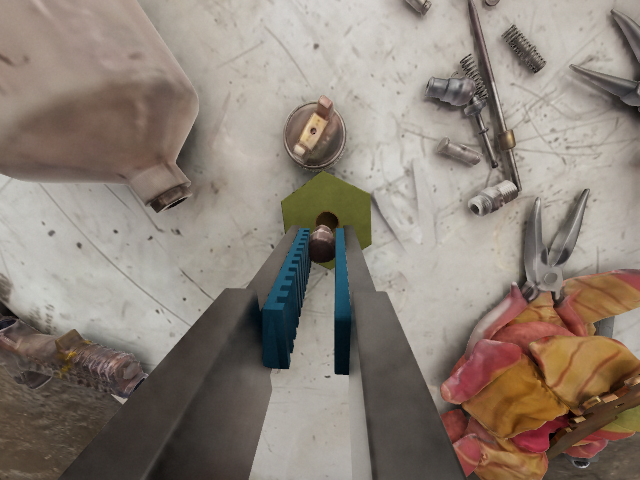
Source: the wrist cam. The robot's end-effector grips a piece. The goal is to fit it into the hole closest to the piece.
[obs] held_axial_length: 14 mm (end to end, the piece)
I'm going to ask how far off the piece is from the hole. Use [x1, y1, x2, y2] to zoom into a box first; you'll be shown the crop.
[280, 170, 380, 270]
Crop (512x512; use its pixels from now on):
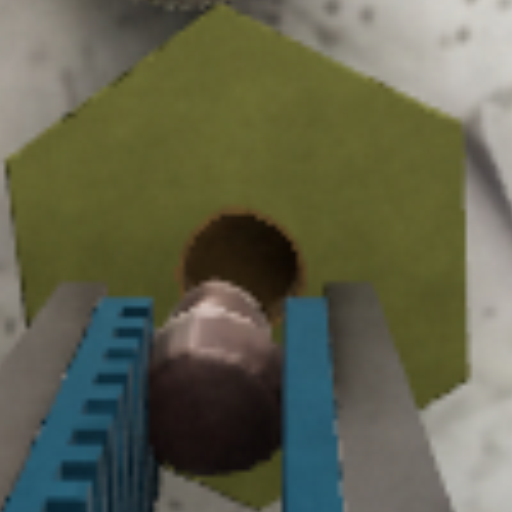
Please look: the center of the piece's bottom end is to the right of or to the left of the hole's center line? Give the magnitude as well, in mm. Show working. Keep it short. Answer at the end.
Leading end at [219, 318], hole at [240, 272]
Gap along the axis ≈ 29.9 mm
Pushed straight in, it lands at [227, 256]
Its miss has a component of 13.3 px to the left
Scale that way ≈ 9.27 px/mm
Offset = 13.3 / 9.27 = 1.4 mm
Final answer: 1.4 mm left
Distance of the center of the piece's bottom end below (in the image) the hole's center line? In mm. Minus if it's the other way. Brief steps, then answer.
Leading end at [219, 318], hole at [240, 272]
Gap along the axis ≈ 29.9 mm
Pushed straight in, it lands at [227, 256]
Its miss has a component of 16.1 px toward the top of the picture
Scale that way ≈ 9.15 px/mm
Offset = 16.1 / 9.15 = 1.8 mm
Final answer: -1.8
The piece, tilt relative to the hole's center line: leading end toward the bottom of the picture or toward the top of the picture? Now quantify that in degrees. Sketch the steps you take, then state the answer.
Leading end at [219, 318]
10 mm back along its center line: [212, 387]
If it were straight, that would be at [214, 348]
The difference has a component of 40.1 px toward the bottom of the picture
At about 13.01 px/mm, that's 40.1 / 13.01 = 3.1 mm
Its tail end leans asin(3.1 / 10) = 18° that way, so its leading end points toward the top of the picture
Final answer: 18° up
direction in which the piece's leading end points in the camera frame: [0.06, -0.54, 0.84]
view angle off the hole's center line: 11°
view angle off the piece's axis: 31°
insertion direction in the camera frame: [0.04, -0.26, 0.97]
